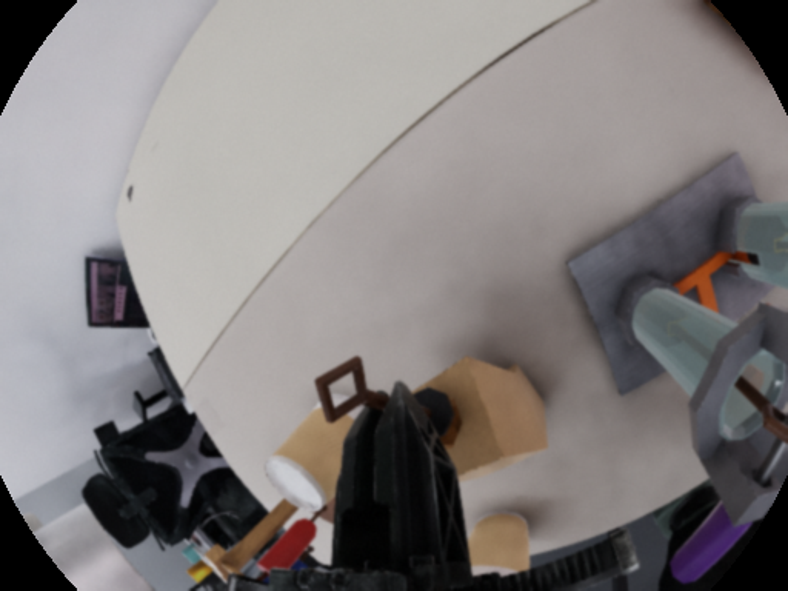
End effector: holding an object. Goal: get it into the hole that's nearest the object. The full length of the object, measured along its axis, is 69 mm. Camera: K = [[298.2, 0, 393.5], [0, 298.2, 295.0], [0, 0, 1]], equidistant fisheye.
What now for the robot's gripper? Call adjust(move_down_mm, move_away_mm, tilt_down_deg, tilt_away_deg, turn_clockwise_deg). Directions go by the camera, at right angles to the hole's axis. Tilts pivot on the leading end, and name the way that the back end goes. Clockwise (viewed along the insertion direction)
adjust(3.9, 2.5, 4, 13, 0)
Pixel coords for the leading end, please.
(429, 415)
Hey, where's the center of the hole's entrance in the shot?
(434, 423)
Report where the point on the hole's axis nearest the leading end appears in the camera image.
(424, 422)
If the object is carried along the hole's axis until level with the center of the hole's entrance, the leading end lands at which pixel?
(439, 416)
